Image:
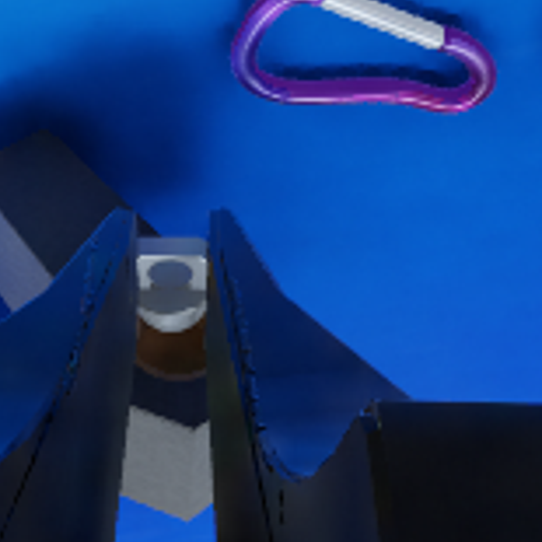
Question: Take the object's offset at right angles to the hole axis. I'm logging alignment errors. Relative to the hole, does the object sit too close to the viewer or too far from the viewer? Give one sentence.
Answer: It sits too close to the viewer.

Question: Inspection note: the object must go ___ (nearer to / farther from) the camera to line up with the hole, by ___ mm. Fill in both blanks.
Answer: Farther from, 4 mm

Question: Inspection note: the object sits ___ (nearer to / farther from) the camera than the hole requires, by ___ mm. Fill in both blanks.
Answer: Nearer to, 4 mm

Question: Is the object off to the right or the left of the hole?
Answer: It's off to the left.
